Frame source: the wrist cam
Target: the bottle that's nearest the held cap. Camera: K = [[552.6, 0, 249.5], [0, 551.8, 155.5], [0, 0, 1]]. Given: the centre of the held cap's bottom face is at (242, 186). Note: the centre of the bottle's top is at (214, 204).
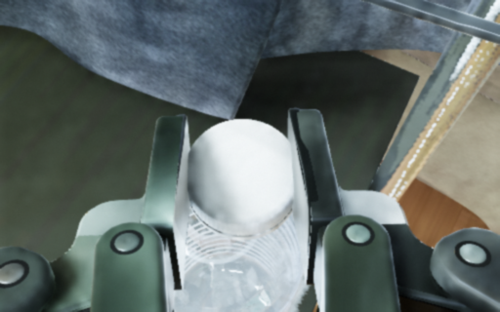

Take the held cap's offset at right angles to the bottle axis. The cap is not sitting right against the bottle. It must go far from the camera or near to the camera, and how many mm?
Far from the camera, by 4.0 mm.
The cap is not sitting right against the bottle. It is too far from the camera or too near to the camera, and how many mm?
Too near to the camera, by 4.0 mm.
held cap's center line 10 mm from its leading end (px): (242, 171)
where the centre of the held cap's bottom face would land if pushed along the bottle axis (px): (242, 214)
